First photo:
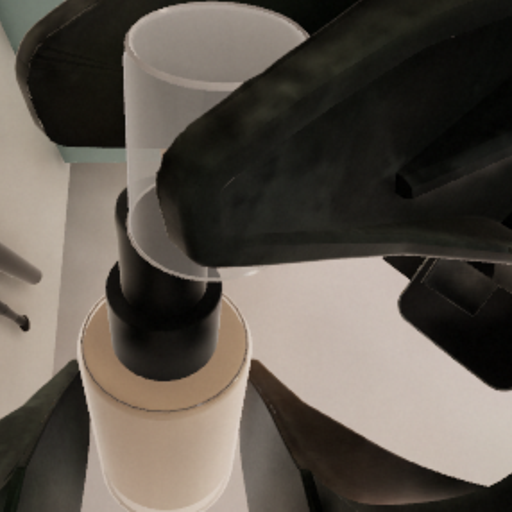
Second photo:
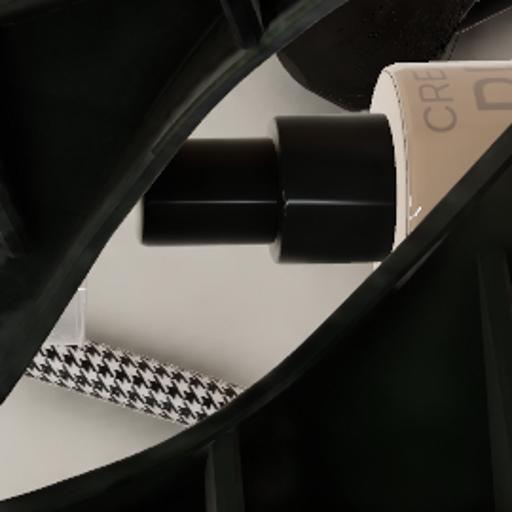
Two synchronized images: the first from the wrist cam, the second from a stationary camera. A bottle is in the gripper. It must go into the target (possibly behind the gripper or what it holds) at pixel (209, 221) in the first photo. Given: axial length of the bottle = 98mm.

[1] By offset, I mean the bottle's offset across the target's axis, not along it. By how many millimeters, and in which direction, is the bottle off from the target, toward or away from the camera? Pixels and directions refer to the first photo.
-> 14.2 mm away from the camera

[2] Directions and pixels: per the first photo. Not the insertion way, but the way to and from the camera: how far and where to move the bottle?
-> 14.2 mm closer to the camera

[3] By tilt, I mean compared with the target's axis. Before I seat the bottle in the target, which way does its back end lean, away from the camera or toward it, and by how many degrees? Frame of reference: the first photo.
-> Away from the camera, by 2 degrees.

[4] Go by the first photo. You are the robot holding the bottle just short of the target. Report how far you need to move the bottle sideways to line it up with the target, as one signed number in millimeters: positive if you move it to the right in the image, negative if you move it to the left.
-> +7.1 mm

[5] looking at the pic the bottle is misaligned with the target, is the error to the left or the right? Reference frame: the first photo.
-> to the left

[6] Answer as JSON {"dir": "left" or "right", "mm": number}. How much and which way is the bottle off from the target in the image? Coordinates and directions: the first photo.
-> {"dir": "left", "mm": 7.1}
